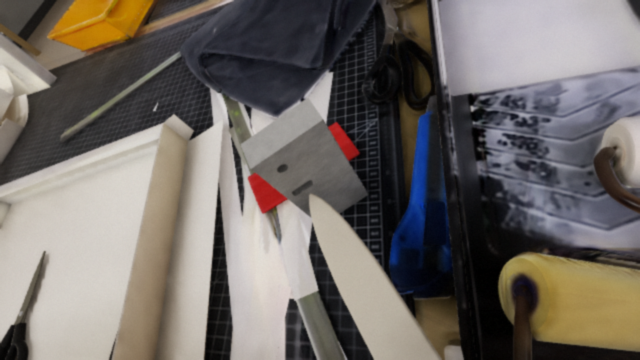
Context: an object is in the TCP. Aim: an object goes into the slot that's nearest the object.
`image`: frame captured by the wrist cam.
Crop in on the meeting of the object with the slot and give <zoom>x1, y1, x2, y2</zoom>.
<zoom>230, 160, 350, 280</zoom>
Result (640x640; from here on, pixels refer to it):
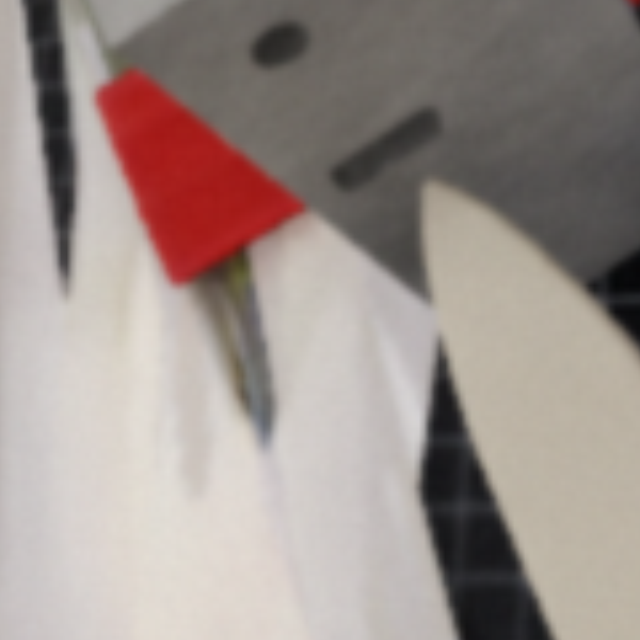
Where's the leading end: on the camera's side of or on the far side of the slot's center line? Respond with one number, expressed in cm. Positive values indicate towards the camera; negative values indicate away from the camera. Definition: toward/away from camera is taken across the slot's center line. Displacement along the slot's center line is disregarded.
-0.46
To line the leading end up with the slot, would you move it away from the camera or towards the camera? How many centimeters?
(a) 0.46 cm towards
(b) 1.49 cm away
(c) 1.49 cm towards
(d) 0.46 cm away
a
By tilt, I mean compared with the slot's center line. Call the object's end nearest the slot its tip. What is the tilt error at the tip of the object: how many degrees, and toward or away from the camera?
5° away from the camera
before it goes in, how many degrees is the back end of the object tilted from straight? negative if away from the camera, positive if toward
+5°
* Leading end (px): (431, 182)
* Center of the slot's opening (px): (388, 149)
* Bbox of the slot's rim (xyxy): [330, 108, 446, 190]
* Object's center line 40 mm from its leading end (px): (582, 445)
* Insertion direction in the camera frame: [-0.42, -0.72, 0.56]
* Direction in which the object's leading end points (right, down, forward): [-0.41, -0.66, 0.63]
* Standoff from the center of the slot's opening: 0.41 cm
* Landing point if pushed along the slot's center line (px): (418, 157)
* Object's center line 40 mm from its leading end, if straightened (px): (582, 462)
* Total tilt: 5°
